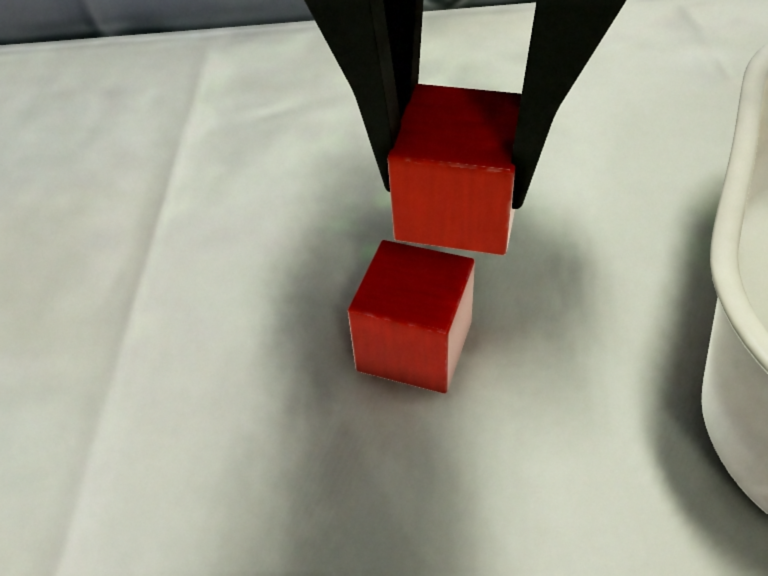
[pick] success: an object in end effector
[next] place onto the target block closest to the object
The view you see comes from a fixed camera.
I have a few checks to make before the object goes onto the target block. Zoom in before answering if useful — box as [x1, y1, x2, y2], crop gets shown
[290, 80, 670, 460]
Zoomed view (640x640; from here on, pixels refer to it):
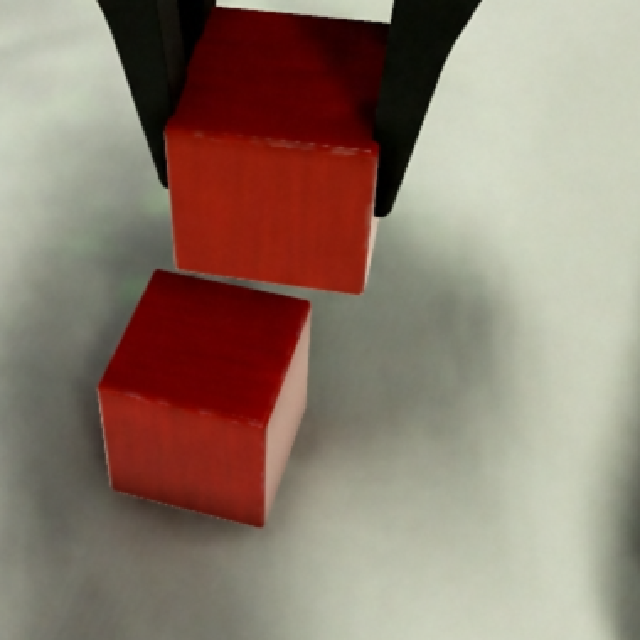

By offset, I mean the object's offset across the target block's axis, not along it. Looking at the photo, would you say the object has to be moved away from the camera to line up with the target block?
No

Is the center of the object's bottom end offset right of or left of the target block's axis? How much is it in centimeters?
right, 1.37 cm

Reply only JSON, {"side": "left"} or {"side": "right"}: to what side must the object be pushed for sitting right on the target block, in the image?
{"side": "left"}

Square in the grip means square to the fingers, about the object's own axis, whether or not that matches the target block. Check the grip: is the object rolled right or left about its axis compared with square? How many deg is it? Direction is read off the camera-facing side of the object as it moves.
right, 1°

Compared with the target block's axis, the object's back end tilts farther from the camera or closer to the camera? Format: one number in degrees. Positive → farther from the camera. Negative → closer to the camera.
-3

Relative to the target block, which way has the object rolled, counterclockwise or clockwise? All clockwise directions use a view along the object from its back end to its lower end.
counterclockwise

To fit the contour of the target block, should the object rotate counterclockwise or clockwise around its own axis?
clockwise

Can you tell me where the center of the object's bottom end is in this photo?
[284, 218]

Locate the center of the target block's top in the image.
[206, 341]

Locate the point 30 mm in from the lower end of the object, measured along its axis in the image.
[287, 79]

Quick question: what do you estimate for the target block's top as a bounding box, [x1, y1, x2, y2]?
[93, 264, 313, 427]

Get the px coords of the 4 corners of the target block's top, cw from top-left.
[153, 264], [313, 297], [266, 427], [93, 387]

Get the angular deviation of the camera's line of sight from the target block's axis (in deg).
42°

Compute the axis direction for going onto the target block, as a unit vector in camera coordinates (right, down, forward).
[0.05, 0.67, 0.74]

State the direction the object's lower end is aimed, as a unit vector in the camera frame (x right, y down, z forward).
[0.07, 0.63, 0.77]

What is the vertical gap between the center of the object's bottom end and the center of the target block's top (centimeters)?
2.06 cm

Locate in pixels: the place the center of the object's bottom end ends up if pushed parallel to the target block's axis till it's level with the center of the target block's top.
[282, 302]
